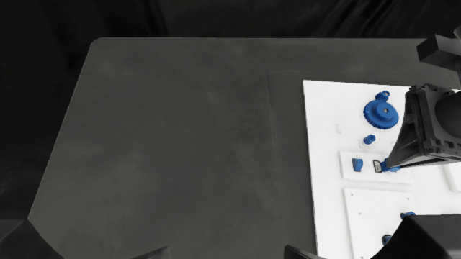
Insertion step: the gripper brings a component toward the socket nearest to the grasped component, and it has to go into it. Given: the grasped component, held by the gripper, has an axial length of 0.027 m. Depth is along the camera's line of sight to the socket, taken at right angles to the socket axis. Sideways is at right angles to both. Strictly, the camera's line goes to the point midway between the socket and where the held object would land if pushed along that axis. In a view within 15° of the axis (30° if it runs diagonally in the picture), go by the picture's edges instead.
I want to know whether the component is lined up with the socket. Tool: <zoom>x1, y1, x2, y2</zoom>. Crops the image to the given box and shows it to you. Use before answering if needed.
<zoom>320, 110, 420, 210</zoom>
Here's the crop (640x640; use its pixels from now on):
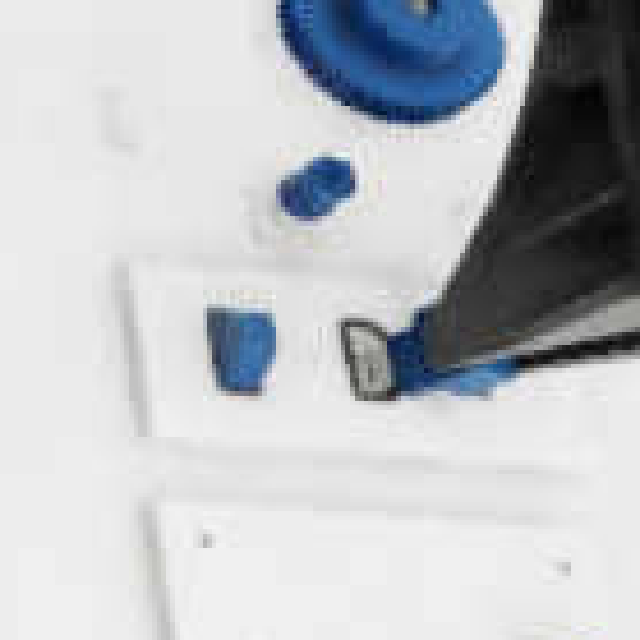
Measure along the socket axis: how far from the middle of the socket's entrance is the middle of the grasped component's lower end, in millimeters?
1.6 mm
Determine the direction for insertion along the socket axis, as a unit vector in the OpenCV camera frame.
[-0.01, 0.44, 0.90]
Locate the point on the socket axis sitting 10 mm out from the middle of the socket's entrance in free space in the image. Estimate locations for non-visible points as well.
(394, 349)
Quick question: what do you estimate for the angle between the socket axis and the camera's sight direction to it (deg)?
37
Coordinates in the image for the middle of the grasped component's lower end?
(403, 369)
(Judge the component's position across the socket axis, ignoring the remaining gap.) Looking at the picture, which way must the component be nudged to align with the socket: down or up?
Up
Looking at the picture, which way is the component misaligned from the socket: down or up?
Down
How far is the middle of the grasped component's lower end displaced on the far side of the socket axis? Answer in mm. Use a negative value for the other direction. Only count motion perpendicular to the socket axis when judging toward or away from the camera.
4.9
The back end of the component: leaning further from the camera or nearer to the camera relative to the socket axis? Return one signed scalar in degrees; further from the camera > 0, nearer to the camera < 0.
13
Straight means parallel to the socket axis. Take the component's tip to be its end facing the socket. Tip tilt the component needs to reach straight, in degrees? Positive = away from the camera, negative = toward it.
+13°
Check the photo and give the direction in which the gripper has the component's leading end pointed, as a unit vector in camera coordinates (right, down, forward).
[-0.24, 0.48, 0.85]
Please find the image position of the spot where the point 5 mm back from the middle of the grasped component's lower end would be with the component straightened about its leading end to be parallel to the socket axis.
(415, 363)
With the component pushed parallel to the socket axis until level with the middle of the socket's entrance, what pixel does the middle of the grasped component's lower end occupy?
(400, 371)
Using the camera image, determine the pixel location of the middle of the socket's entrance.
(372, 360)
